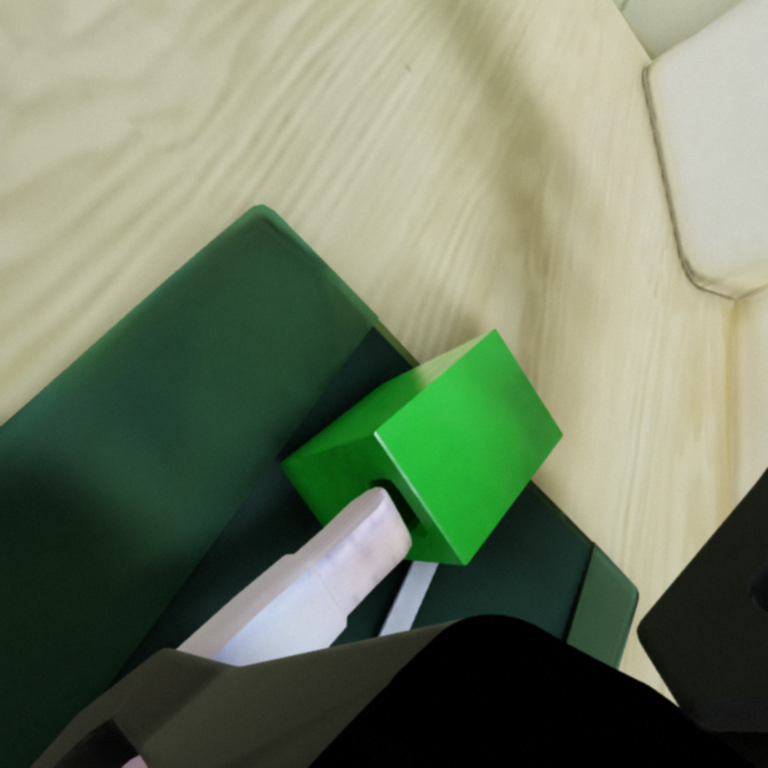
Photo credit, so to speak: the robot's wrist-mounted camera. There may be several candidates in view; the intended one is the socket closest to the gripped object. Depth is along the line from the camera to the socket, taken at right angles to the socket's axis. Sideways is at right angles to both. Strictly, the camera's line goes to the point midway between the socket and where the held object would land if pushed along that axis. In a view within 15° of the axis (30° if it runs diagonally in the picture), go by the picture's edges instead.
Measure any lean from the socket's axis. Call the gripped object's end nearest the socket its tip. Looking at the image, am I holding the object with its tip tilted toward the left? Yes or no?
No
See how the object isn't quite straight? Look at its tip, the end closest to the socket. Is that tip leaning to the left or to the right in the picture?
Right
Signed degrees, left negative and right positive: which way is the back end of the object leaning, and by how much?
-1.9°
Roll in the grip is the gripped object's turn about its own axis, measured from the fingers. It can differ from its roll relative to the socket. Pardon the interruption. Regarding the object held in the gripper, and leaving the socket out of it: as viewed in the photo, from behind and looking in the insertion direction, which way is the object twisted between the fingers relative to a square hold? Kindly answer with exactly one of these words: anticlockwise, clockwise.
clockwise
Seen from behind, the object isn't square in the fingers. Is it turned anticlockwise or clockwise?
clockwise
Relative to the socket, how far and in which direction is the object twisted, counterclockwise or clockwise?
It's twisted 10.0° clockwise.
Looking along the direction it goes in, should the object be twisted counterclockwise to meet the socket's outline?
Yes.
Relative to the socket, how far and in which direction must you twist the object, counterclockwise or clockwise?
Twist it 10.0° counterclockwise.
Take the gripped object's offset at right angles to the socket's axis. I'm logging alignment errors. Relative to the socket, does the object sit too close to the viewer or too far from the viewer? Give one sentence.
It sits too close to the viewer.
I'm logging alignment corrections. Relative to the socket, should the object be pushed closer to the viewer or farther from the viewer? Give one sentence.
It should be pushed farther from the viewer.
